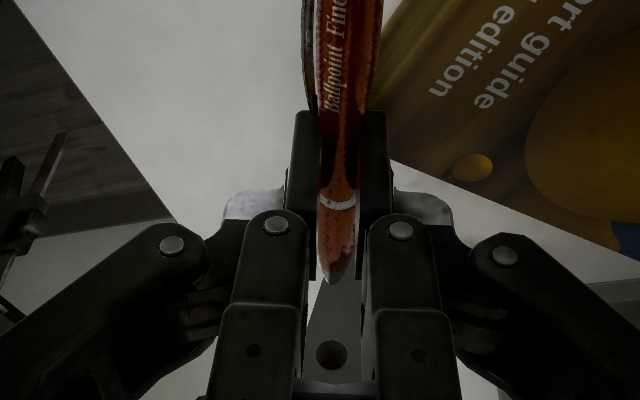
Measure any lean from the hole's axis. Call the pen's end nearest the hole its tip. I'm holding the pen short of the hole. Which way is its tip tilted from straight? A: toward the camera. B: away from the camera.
B
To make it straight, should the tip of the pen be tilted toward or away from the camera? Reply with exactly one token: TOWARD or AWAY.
TOWARD
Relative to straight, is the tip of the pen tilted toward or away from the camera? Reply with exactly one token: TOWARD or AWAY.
AWAY
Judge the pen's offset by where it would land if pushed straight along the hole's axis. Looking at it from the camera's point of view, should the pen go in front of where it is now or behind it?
front
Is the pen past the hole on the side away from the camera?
Yes
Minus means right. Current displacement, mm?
1.9 mm
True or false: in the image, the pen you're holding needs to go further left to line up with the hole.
False
